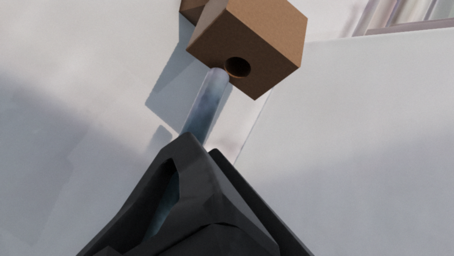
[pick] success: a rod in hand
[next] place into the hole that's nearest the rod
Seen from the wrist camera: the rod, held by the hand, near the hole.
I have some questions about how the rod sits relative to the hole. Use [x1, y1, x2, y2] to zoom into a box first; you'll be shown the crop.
[170, 30, 280, 140]
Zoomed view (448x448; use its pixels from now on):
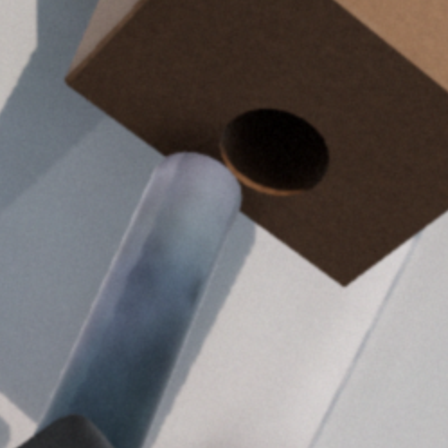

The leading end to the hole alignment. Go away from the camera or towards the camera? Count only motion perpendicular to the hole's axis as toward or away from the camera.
Towards

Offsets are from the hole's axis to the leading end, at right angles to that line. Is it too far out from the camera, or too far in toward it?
Too far out from the camera, 5 mm.

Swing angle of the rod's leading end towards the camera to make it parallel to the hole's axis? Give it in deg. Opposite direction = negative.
-2

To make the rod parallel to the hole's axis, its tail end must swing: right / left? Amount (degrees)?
3° right

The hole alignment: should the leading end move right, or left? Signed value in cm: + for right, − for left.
+0.7
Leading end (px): [199, 183]
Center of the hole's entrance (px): [274, 153]
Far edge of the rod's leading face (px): [190, 214]
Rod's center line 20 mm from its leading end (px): [143, 313]
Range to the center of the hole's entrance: 18.9 cm
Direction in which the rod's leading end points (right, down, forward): [0.28, -0.74, 0.61]
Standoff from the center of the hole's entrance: 0.2 cm
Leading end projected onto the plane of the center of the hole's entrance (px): [204, 169]
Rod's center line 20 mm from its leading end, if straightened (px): [156, 312]
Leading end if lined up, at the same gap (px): [270, 167]
